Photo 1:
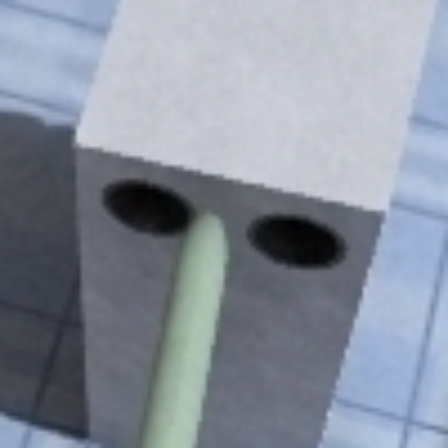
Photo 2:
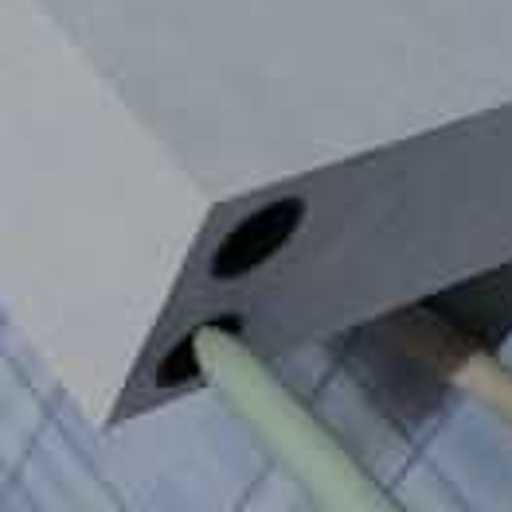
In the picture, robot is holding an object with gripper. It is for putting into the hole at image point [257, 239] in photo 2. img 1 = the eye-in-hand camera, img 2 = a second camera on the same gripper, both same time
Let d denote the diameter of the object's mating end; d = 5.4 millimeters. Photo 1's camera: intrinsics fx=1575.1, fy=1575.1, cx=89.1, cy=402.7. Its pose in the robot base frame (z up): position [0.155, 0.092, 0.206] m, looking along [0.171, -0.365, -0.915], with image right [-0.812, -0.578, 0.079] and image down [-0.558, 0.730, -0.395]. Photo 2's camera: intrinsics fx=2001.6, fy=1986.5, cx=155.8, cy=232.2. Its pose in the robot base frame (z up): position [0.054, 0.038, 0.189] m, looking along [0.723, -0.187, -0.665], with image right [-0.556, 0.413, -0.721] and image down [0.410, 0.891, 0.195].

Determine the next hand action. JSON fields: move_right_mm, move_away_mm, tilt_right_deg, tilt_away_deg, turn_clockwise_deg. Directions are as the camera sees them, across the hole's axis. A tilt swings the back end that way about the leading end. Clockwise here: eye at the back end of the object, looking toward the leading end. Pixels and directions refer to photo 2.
{"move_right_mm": 9.0, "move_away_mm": -3.9, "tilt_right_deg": -3, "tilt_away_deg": 4, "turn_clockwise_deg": 0}
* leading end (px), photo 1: (209, 213)
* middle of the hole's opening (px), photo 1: (296, 242)
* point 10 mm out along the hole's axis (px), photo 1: (274, 326)
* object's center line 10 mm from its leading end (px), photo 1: (192, 300)
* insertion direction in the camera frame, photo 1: [0.27, -0.88, 0.40]
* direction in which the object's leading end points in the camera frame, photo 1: [0.19, -0.89, 0.42]
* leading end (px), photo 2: (198, 330)
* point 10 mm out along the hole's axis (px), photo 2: (328, 321)
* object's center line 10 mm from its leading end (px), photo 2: (269, 408)
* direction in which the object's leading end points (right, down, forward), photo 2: [-0.59, -0.65, 0.48]
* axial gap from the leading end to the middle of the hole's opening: 1.5 mm
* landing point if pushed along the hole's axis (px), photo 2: (188, 318)
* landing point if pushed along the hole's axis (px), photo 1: (213, 201)
